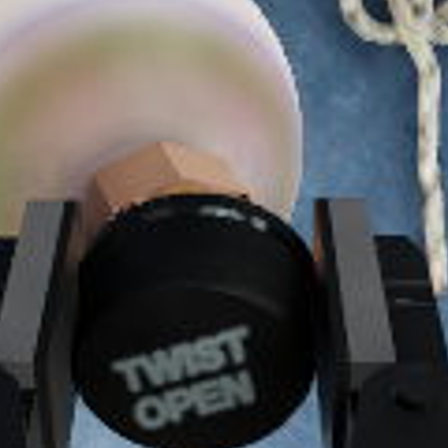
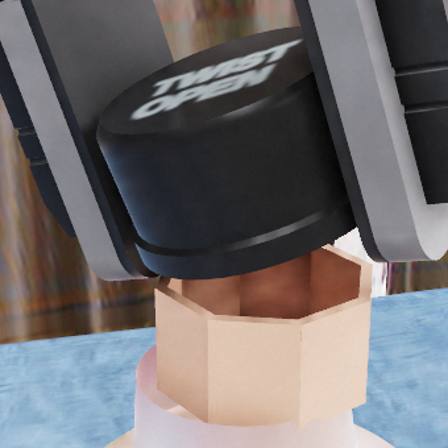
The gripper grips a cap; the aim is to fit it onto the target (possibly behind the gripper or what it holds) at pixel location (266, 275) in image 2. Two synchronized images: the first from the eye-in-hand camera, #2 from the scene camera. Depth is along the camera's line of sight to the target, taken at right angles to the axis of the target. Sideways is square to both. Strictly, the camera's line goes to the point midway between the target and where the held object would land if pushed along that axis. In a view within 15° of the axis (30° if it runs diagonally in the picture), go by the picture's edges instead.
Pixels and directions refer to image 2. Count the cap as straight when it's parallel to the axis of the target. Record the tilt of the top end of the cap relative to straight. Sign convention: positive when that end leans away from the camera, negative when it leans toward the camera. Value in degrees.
-2°
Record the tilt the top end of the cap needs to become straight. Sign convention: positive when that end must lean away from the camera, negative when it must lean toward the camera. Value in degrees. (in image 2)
2°
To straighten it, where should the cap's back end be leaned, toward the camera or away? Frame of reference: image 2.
It should be leaned away from the camera.
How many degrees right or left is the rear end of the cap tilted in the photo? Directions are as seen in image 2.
19° left.
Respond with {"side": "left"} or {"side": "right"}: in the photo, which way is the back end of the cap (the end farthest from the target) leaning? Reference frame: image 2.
{"side": "left"}
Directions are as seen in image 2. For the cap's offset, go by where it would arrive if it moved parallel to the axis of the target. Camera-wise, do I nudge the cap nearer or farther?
nearer
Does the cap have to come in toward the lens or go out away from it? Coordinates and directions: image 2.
in
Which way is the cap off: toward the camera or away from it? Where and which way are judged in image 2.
Away from the camera, 0.6 mm.
